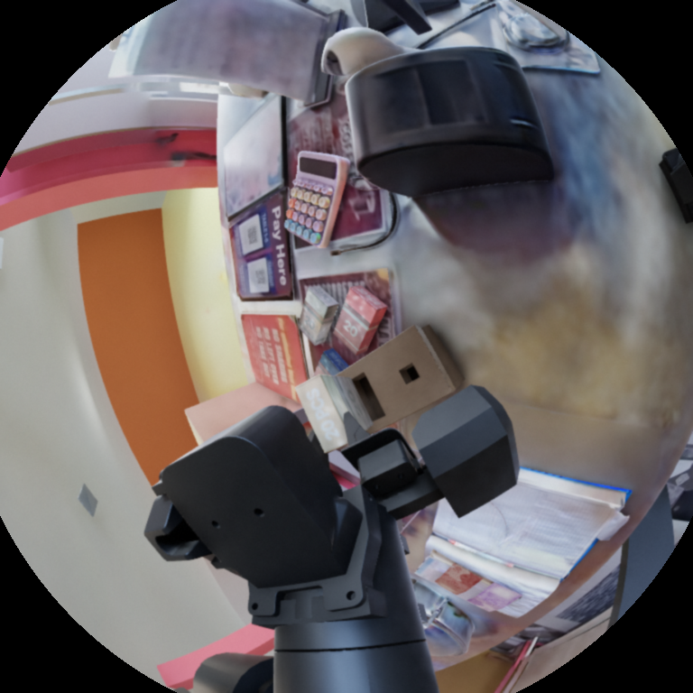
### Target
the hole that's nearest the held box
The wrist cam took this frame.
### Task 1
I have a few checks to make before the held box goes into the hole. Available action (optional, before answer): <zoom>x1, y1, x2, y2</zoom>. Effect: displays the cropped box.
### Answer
<zoom>260, 330, 420, 490</zoom>
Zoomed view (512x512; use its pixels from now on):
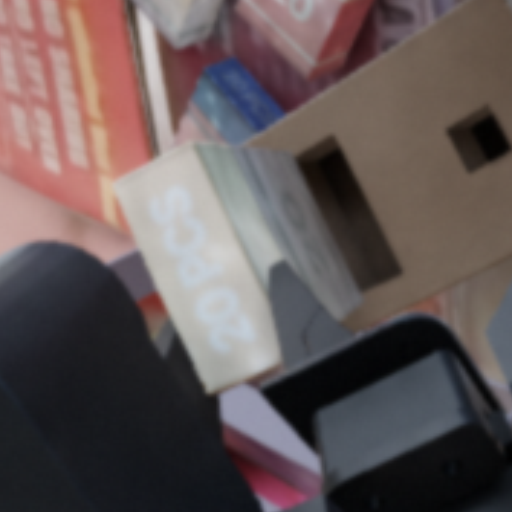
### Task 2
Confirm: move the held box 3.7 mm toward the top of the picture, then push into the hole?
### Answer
No. Tilt the held box's rear end 14 degrees away from the viewer, pivoting on its leading end. Then make that move, and guide it straight in.
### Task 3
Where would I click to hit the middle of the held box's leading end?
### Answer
x=296, y=241
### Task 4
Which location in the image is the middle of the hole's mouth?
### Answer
x=340, y=217
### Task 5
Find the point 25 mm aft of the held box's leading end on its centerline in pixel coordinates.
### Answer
x=274, y=248
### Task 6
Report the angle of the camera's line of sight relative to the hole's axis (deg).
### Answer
26
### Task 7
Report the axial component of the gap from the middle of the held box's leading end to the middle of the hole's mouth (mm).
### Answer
35.4
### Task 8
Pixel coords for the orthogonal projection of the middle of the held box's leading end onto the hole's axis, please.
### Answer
x=293, y=230
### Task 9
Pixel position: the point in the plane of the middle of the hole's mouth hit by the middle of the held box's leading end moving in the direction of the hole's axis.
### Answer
x=343, y=227
